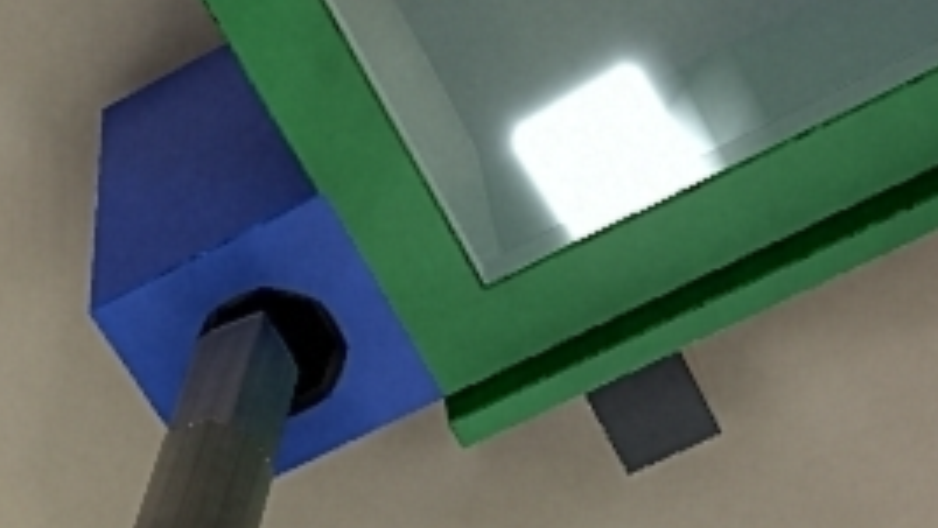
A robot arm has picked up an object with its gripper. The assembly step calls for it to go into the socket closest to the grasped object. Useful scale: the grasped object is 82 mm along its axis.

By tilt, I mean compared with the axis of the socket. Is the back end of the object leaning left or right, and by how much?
Left, 11.2°

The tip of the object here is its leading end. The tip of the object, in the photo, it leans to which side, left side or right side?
right

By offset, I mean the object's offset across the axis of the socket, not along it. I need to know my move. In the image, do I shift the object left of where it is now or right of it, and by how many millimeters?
Right of it, 1.8 mm

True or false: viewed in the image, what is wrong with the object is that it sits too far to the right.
False

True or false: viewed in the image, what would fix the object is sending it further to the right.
True

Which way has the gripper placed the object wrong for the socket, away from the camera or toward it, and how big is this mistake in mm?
Toward the camera, 4.0 mm.

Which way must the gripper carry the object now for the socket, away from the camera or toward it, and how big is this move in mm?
Away from the camera, 4.0 mm.

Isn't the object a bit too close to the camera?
Yes

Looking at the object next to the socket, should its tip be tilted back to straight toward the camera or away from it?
Its tip should be tilted back away from the camera.

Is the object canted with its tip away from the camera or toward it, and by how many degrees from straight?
Tip toward the camera, 3.7°

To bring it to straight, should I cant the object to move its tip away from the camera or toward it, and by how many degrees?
Tip away from the camera, 3.7°
